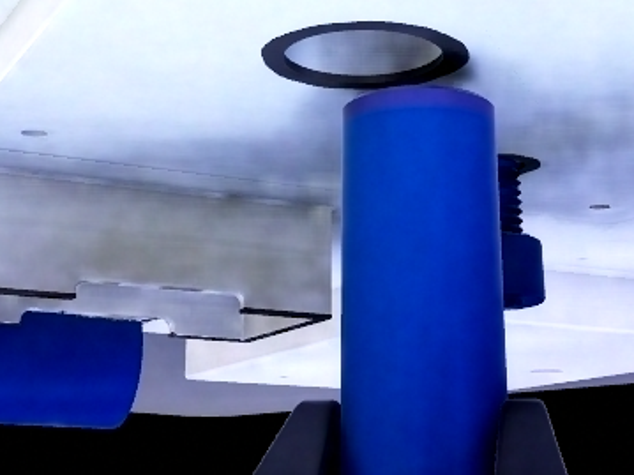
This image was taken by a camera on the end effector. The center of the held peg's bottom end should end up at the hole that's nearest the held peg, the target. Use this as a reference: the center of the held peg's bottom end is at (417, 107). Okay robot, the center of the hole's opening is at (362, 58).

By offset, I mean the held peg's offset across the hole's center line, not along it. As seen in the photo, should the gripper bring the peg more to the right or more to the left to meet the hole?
It should bring it more to the left.
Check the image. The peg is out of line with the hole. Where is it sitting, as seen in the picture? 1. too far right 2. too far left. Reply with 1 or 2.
1
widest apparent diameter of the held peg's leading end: 152 px
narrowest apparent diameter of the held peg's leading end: 45 px
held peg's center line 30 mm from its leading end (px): (426, 407)
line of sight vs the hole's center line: 70.7°
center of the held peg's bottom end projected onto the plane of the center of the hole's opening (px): (416, 57)
